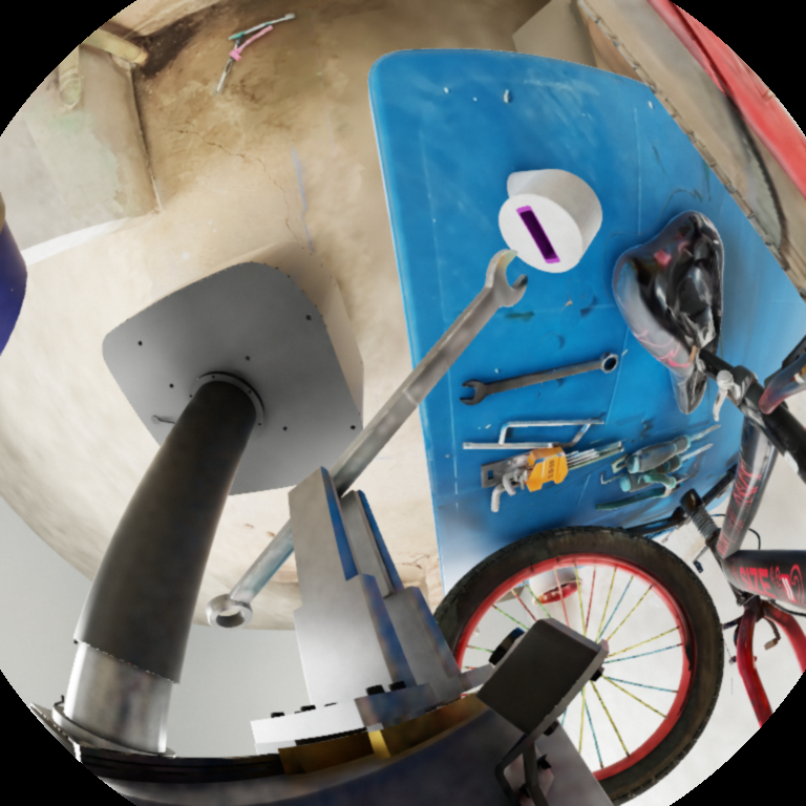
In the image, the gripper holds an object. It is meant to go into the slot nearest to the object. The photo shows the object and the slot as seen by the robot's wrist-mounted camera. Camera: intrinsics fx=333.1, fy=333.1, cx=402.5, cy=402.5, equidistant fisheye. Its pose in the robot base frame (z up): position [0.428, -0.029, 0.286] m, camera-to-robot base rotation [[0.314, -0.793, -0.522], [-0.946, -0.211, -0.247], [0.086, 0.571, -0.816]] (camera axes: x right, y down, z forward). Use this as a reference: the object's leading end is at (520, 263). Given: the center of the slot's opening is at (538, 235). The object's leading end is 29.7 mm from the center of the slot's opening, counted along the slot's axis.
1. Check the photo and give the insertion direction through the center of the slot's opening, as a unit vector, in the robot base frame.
[0.70, -0.47, -0.53]

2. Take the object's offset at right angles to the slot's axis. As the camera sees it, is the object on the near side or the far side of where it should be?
the near side

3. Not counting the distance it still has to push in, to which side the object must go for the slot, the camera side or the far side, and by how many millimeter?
To the far side, 3.2 mm.

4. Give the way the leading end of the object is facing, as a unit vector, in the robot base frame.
[0.74, -0.47, -0.48]

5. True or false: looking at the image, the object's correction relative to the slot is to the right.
False

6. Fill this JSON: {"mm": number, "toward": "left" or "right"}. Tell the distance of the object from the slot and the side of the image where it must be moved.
{"mm": 1.7, "toward": "left"}

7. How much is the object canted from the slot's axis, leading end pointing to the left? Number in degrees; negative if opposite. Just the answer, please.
-1

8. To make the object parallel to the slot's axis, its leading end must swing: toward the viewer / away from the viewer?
away

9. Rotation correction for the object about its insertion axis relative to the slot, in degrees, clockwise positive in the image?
-12

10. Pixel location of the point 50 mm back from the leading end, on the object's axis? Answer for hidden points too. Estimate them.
(463, 331)

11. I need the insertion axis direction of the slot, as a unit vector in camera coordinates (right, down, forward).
[0.62, -0.76, 0.18]

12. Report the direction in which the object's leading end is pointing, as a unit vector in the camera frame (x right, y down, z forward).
[0.64, -0.76, 0.13]

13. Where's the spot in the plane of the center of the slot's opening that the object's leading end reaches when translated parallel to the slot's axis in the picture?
(543, 234)
